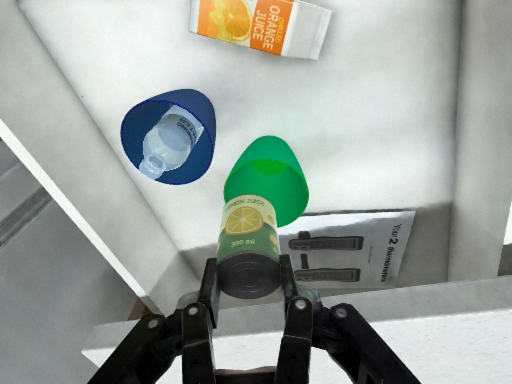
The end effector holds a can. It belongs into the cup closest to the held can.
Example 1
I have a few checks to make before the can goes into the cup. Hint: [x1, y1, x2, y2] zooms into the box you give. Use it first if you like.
[110, 100, 330, 320]
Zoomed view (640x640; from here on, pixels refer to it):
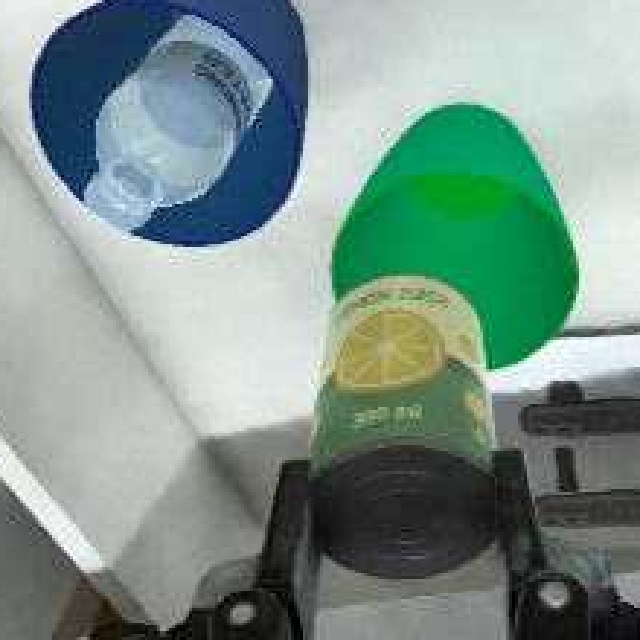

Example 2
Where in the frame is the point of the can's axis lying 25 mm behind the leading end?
(403, 397)

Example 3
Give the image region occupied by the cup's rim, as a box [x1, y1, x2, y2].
[334, 177, 574, 372]

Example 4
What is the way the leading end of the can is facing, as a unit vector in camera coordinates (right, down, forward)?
[-0.02, -0.56, 0.83]

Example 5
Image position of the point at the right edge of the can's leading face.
(479, 339)

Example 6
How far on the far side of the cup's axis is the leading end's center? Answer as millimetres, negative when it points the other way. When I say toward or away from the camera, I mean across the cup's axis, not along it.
-7.5

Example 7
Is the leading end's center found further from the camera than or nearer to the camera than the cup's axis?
nearer

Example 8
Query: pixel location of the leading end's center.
(402, 334)

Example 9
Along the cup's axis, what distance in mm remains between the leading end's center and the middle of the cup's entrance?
37.1 mm

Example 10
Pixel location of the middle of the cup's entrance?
(453, 282)

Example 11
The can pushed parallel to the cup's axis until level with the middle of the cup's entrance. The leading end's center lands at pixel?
(415, 257)

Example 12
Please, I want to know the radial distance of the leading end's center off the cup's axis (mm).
14.7
